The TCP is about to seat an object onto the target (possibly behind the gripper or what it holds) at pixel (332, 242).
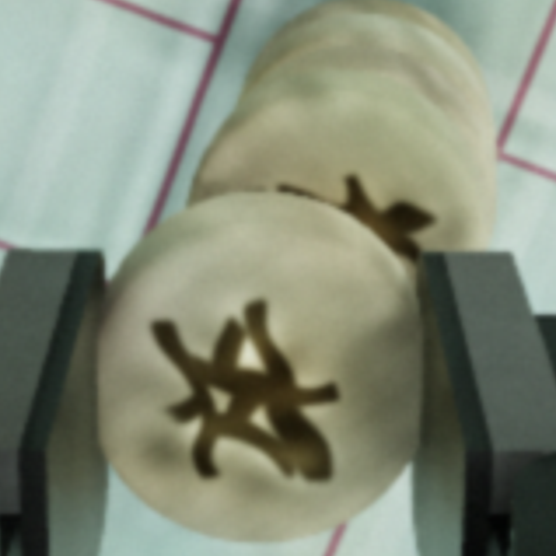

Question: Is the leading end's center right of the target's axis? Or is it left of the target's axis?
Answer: Left
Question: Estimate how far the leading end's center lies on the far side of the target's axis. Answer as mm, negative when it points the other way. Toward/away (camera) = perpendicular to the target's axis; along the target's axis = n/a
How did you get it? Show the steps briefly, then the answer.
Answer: Leading end at x=260, y=340, target at x=332, y=242
Gap along the axis ≈ 13.9 mm
Pushed straight on, it lands at x=277, y=278
Its miss has a component of 47.6 px away from the camera
Scale that way ≈ 11.45 px/mm
Offset = 47.6 / 11.45 = 4.2 mm
=> 4.2
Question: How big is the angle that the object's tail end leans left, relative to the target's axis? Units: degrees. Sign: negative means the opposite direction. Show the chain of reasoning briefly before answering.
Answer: Leading end at x=260, y=340
10 mm back along its center line: x=260, y=395
If it were straight, that would be at x=247, y=392
The difference has a component of 13.3 px right
At about 13.98 px/mm, that's 13.3 / 13.98 = 1.0 mm
Its tail end leans asin(1.0 / 10) = 6° that way, so its leading end points left
=> -6
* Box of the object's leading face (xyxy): [96, 185, 424, 489]
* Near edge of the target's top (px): x=366, y=99
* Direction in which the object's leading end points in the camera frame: [-0.04, -0.30, 0.95]
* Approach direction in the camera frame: [0.05, -0.28, 0.96]
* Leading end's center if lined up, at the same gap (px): x=320, y=302
